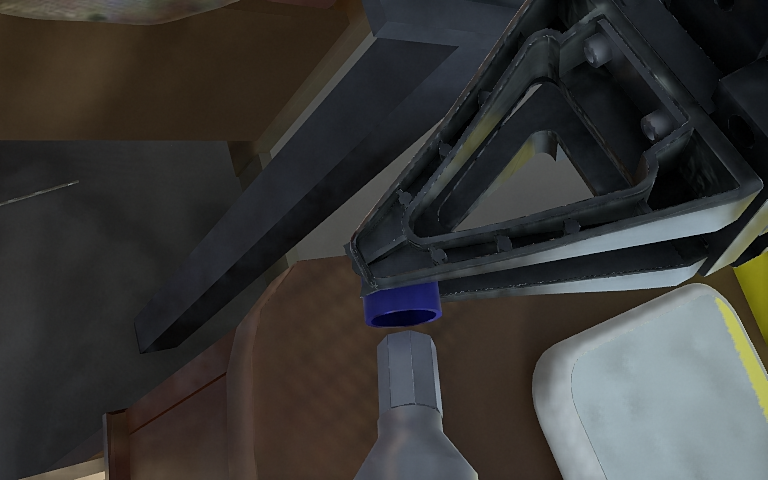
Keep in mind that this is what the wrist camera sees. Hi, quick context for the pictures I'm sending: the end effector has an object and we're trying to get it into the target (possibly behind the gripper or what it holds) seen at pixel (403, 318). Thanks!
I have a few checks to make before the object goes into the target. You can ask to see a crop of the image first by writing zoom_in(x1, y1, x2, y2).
zoom_in(260, 230, 500, 470)
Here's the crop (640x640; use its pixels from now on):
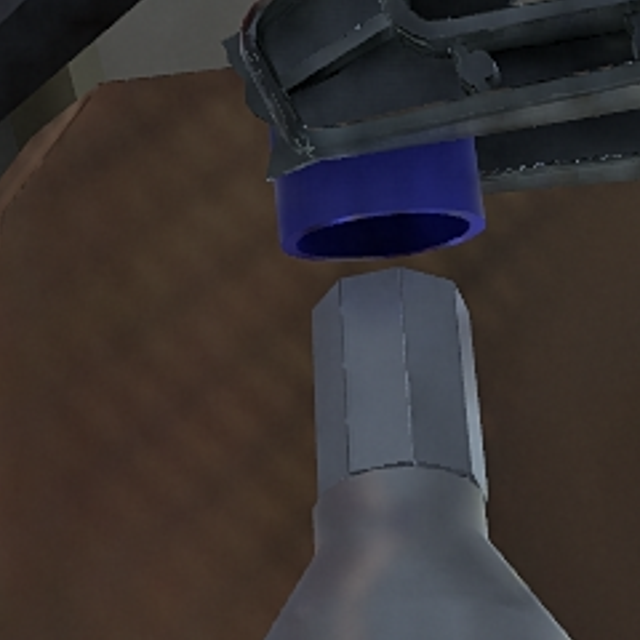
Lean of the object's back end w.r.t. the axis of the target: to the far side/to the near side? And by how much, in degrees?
near side, 22°
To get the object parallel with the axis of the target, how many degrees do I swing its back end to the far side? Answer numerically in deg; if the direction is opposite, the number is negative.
+22
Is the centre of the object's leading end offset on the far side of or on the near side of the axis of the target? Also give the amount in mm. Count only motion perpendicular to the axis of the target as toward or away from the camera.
far side, 4.5 mm
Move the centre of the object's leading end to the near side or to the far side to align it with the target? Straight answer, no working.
near side
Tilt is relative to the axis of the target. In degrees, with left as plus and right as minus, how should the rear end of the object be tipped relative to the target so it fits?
-2°
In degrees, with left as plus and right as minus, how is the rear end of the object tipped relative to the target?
+2°
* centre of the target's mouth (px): (383, 235)
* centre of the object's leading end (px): (390, 311)
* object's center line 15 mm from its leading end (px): (401, 466)
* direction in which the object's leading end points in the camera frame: [-0.04, -0.74, 0.67]
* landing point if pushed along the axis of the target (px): (383, 247)
